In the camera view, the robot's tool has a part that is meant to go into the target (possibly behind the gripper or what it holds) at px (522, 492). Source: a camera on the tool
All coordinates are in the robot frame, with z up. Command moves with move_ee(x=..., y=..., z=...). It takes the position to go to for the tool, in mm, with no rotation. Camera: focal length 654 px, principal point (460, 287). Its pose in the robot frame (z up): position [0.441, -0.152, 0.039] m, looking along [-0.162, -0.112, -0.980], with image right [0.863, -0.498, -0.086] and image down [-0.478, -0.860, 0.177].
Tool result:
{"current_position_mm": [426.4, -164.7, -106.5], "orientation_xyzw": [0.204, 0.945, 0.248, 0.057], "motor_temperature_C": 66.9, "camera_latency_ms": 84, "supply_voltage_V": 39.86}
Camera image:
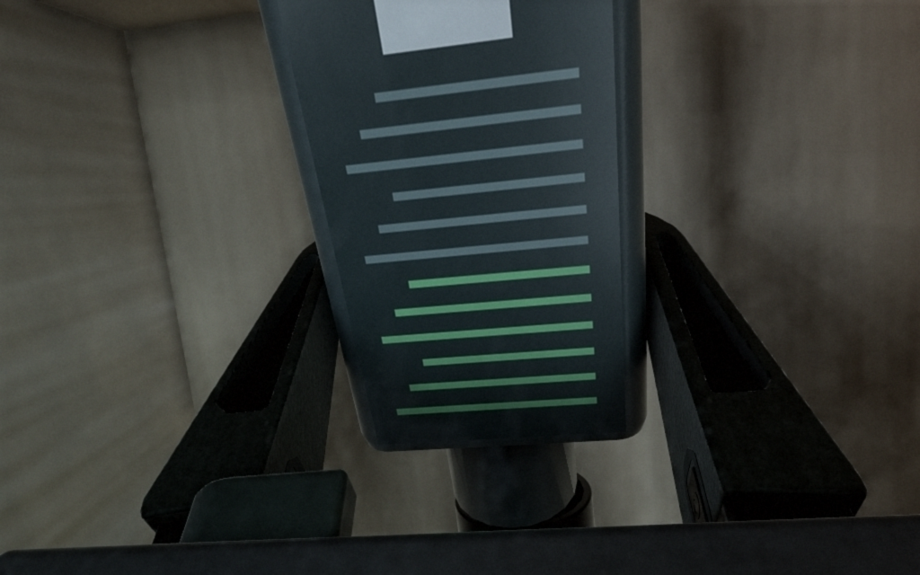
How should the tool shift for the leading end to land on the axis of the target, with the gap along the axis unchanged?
move_ee(x=427.6, y=-165.2, z=-115.2)

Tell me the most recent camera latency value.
84 ms

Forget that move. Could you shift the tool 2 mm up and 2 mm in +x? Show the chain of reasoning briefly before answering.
Now at [426.4, -164.7, -106.5]
Move by [2.0, 0.0, 2.0]
x: 426.4 + 2.0 = 428.4
y: -164.7 + 0.0 = -164.7
z: -106.5 + 2.0 = -104.5
So: move_ee(x=428.4, y=-164.7, z=-104.5)
